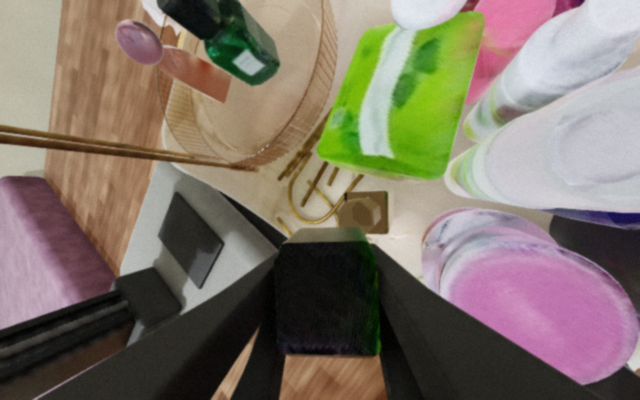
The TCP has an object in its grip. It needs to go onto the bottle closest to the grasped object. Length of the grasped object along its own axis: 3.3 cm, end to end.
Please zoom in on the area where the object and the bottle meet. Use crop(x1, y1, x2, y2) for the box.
crop(220, 150, 410, 340)
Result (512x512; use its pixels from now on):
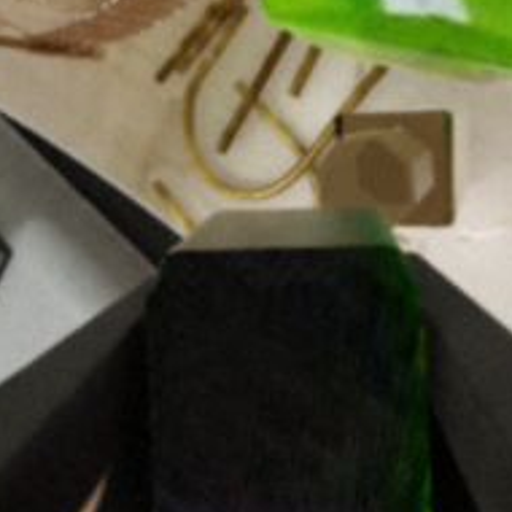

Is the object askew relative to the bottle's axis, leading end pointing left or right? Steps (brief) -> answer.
Leading end at (297, 306)
30 mm back along its center line: (287, 400)
If it were straight, that would be at (196, 403)
The difference has a component of 86.3 px right
At about 8.78 px/mm, that's 86.3 / 8.78 = 9.8 mm
Its back end leans asin(9.8 / 30) = 19° that way, so its leading end points left
=> Left

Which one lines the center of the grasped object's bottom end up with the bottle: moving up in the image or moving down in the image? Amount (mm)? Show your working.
Leading end at (297, 306), bottle at (363, 184)
Gap along the axis ≈ 38.3 mm
Pushed straight on, it lands at (359, 247)
Its miss has a component of 62.8 px down in the image
Scale that way ≈ 4.46 px/mm
Offset = 62.8 / 4.46 = 14.1 mm
=> Up, 14.1 mm

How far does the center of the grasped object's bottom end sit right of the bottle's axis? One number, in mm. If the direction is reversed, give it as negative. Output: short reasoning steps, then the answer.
Leading end at (297, 306), bottle at (363, 184)
Gap along the axis ≈ 38.3 mm
Pushed straight on, it lands at (359, 247)
Its miss has a component of 3.5 px left
Scale that way ≈ 4.45 px/mm
Offset = 3.5 / 4.45 = 0.8 mm
=> -0.8

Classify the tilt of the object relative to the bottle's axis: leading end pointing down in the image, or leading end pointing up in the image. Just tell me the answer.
Down

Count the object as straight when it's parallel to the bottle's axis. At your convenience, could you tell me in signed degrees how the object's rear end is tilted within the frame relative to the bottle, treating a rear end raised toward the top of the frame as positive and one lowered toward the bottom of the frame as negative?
+3°

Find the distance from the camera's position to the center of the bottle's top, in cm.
12.1 cm

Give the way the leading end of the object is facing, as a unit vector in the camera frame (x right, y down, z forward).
[0.09, 0.00, 1.00]

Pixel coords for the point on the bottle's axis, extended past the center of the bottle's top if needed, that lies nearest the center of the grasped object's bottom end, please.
(302, 219)
